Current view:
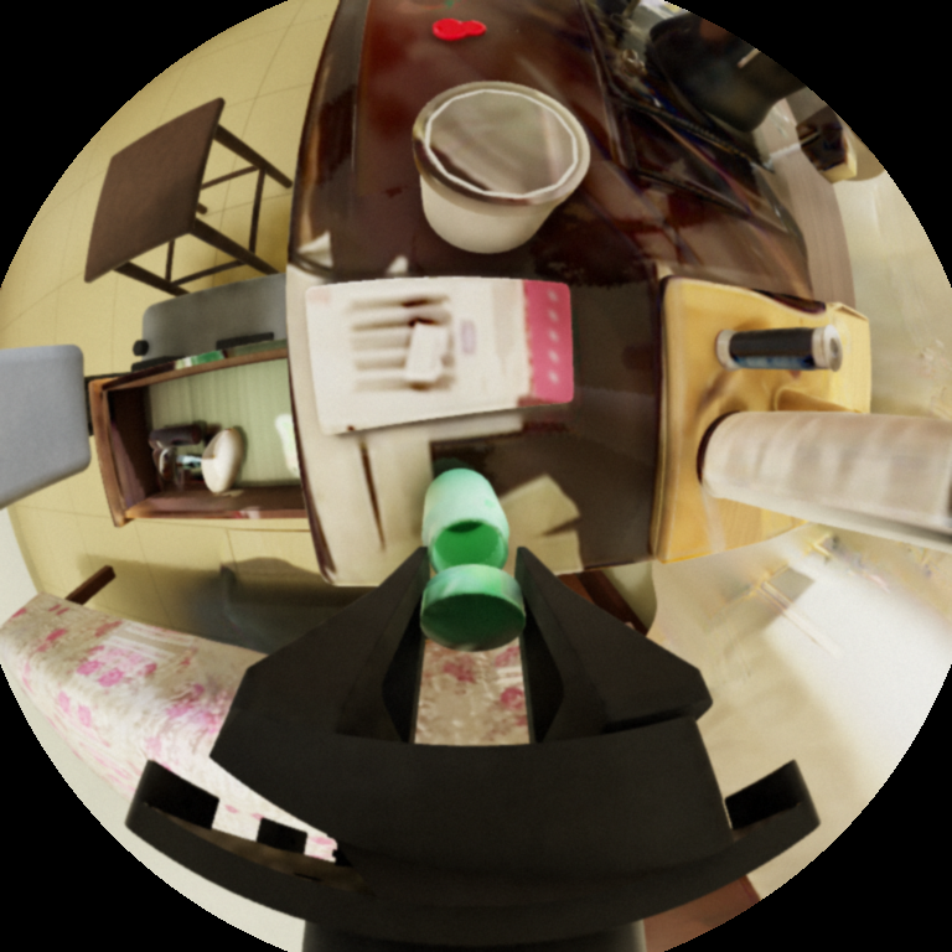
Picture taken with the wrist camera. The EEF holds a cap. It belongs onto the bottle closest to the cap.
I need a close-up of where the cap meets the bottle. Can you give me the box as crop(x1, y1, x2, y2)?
crop(360, 430, 580, 650)
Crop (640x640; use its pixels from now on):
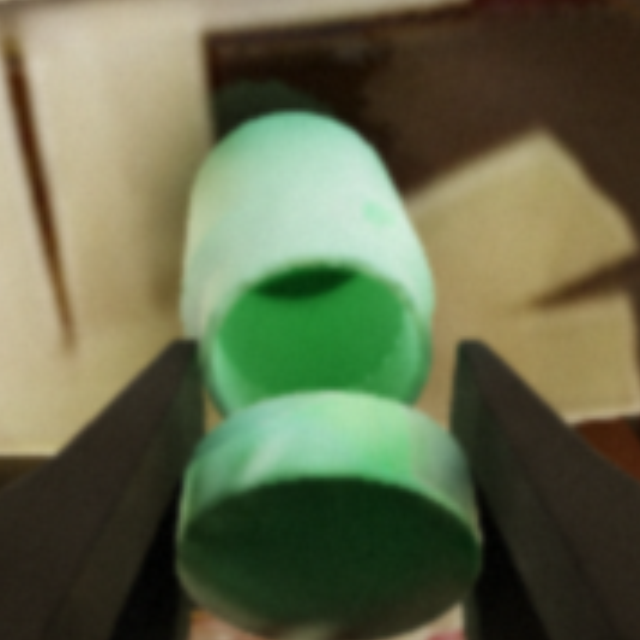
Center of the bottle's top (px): [317, 362]
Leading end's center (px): [328, 487]
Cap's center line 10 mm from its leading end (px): [328, 566]
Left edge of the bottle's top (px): [200, 380]
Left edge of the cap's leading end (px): [187, 495]
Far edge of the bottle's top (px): [333, 458]
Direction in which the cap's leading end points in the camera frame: [-0.01, -0.51, 0.86]
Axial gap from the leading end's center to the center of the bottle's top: 8 mm
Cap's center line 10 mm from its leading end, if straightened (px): [338, 548]
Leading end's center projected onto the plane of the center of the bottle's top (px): [321, 444]
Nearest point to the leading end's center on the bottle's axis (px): [324, 403]
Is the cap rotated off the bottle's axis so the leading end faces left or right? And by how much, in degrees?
Right, 6.8°
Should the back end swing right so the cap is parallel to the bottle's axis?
Yes
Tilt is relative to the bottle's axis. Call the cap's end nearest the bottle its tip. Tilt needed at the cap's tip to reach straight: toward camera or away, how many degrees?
Away, 13.7°
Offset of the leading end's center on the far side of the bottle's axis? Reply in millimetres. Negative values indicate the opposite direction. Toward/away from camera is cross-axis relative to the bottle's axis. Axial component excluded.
10
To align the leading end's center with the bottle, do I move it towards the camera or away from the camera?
Towards
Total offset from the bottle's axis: 10 mm
